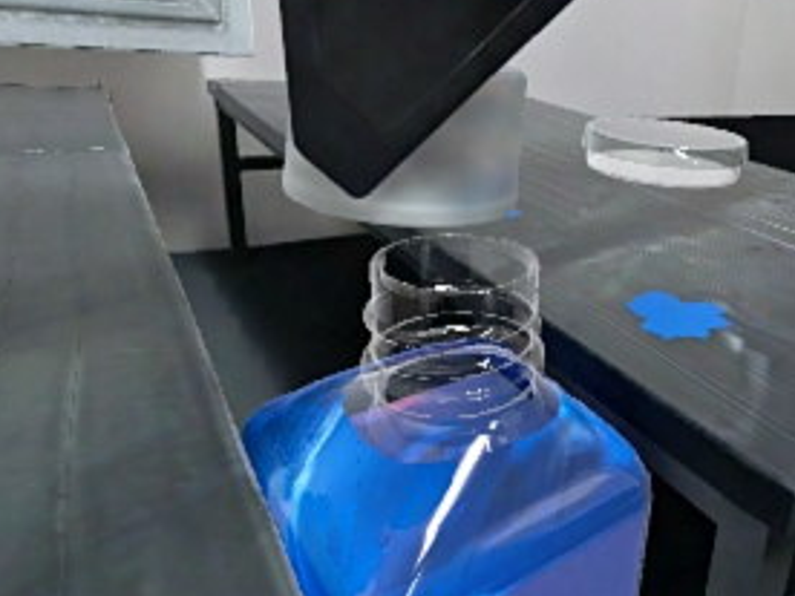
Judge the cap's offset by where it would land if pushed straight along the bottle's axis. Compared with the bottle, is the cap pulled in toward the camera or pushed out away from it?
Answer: Pulled in

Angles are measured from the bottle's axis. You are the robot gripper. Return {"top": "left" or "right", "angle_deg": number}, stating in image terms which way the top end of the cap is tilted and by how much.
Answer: {"top": "right", "angle_deg": 5}

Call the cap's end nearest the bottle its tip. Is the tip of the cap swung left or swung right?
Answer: It's swung left.

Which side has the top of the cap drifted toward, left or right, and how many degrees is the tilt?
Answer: Right, 5°

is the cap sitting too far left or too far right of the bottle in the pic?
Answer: too far left

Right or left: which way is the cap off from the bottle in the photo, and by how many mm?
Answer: Left, 9.5 mm
